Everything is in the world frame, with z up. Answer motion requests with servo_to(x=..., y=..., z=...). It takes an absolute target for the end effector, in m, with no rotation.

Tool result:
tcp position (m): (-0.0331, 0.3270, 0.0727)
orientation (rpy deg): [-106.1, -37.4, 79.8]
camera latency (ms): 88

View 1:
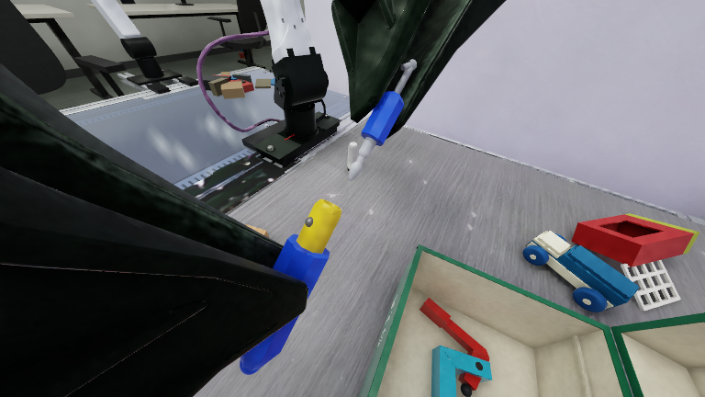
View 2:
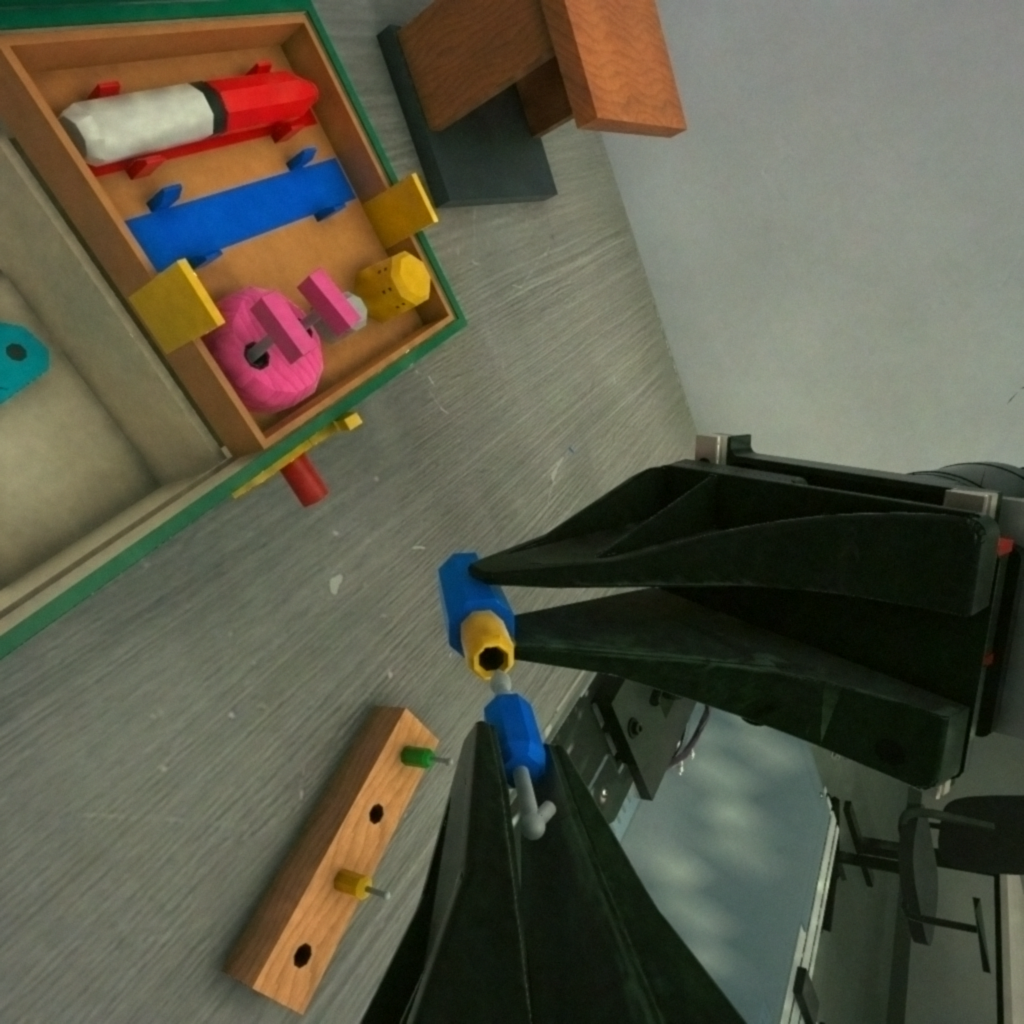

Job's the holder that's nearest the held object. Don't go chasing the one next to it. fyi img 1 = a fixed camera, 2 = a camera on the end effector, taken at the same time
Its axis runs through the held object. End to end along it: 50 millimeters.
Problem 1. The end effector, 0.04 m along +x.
servo_to(x=0.0069, y=0.3270, z=0.0727)
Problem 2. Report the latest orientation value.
[-106.1, -37.4, 79.8]
